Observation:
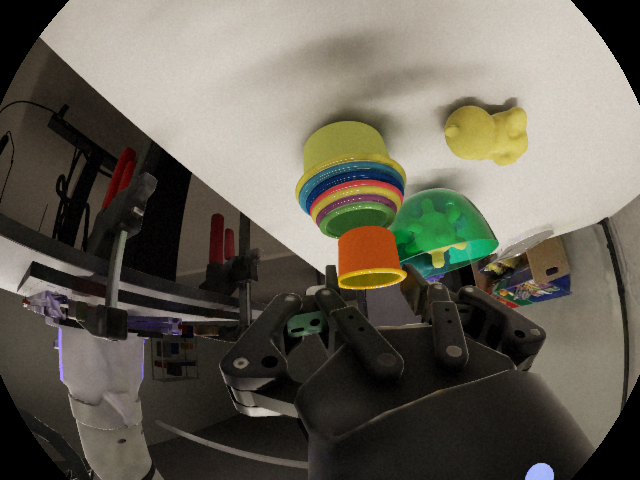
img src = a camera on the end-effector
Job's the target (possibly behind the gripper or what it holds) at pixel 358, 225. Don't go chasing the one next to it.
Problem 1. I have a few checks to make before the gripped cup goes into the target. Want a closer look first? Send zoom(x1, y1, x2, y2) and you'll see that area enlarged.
zoom(290, 160, 430, 300)
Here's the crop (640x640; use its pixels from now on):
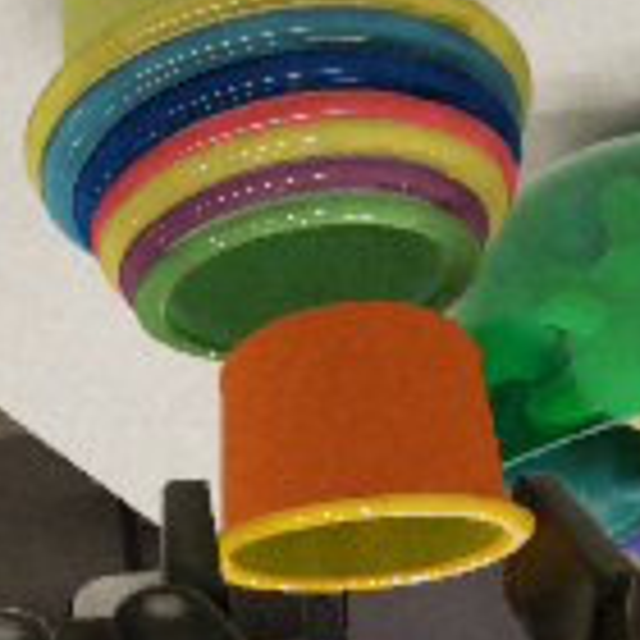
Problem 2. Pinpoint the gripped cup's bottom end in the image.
(347, 352)
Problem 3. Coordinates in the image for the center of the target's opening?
(311, 299)
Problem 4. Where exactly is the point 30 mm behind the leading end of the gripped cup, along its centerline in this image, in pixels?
(365, 531)
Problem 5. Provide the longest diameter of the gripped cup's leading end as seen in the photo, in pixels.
244 px
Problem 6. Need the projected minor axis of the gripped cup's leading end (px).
100 px
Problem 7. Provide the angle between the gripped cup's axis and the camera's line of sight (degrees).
66°
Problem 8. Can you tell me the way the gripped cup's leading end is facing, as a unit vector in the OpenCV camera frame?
[-0.02, -0.91, 0.40]
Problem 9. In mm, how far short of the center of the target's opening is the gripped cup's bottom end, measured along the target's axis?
6 mm
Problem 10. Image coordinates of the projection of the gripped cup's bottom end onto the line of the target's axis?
(316, 332)
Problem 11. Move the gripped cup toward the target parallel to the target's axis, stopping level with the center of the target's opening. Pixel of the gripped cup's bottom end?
(341, 319)
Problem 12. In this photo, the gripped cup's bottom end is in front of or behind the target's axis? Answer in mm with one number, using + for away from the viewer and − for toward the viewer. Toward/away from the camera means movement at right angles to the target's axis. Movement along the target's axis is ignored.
10
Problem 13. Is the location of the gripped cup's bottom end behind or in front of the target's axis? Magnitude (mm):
Behind, 10 mm
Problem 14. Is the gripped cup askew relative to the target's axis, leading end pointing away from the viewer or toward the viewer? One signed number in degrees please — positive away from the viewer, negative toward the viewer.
3
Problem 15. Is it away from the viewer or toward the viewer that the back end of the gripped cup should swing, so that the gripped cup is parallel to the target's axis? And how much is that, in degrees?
Away, 3°
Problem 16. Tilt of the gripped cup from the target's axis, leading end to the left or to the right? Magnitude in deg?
Right, 3°
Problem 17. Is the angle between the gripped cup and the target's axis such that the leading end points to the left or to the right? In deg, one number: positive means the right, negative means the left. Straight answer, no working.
3
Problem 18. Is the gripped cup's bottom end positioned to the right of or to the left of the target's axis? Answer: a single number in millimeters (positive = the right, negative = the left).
4
